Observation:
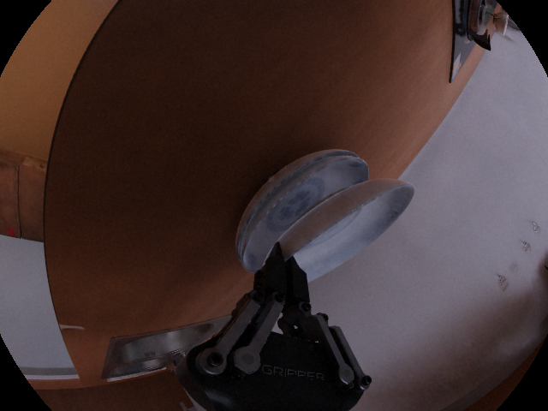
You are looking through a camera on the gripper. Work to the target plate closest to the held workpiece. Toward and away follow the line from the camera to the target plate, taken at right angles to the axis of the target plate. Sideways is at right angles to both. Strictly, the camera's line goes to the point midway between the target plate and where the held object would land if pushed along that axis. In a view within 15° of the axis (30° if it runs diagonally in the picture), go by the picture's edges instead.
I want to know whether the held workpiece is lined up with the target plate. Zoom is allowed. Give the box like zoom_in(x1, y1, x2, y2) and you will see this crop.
zoom_in(160, 90, 440, 370)
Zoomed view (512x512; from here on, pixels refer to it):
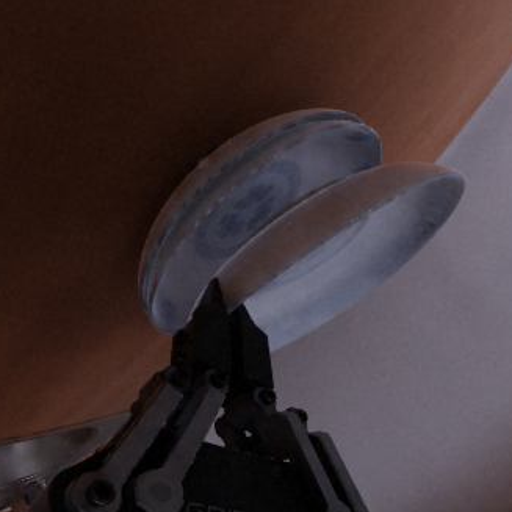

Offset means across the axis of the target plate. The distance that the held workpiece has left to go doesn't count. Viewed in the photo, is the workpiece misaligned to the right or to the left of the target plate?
Right

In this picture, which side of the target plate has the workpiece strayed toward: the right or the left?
It has strayed toward the right.

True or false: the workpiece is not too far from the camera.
True

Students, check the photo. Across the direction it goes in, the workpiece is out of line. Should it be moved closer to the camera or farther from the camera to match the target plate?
Farther

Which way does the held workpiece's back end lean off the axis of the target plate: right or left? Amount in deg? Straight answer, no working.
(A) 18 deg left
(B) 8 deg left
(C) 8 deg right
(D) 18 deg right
B

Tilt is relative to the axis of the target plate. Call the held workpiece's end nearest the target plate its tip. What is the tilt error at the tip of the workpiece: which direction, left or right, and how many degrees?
Right, 8°
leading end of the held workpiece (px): (303, 241)
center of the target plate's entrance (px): (279, 246)
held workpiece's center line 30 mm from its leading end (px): (328, 279)
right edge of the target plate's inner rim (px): (380, 152)
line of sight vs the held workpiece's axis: 71 deg
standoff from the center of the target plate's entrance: 14 mm
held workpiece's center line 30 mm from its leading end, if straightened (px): (333, 275)
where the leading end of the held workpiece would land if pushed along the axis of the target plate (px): (290, 227)
